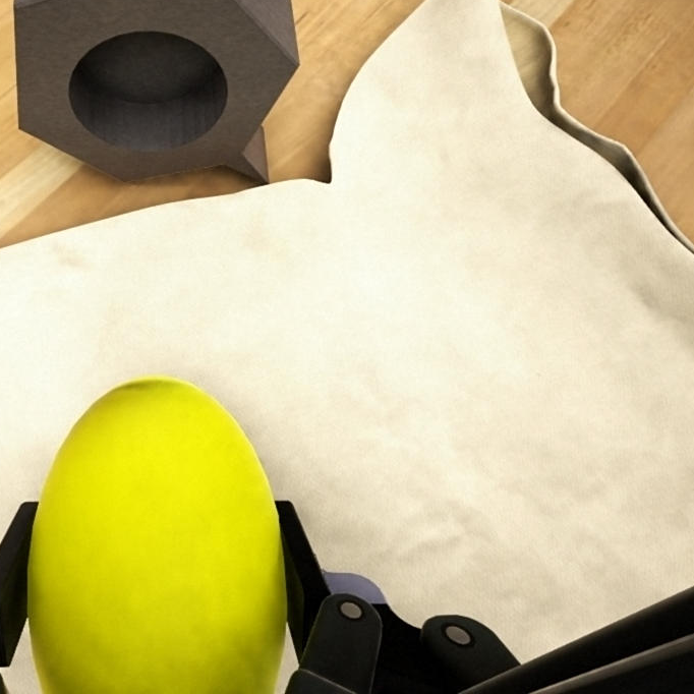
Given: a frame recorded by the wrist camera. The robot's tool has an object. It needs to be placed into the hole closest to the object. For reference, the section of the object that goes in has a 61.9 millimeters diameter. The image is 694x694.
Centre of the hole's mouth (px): (148,100)
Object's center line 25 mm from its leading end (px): (155,456)
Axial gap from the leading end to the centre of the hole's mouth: 112.2 mm
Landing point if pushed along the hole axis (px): (148,100)
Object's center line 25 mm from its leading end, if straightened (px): (155,456)
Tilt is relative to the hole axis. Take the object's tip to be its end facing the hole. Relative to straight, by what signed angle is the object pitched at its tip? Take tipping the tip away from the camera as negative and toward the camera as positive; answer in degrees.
-5°
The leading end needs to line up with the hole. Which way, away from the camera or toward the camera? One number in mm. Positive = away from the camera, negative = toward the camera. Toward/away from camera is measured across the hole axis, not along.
-0.1
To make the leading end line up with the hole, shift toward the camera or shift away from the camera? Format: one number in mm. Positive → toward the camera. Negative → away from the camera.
0.1
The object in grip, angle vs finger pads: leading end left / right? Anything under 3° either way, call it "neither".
neither
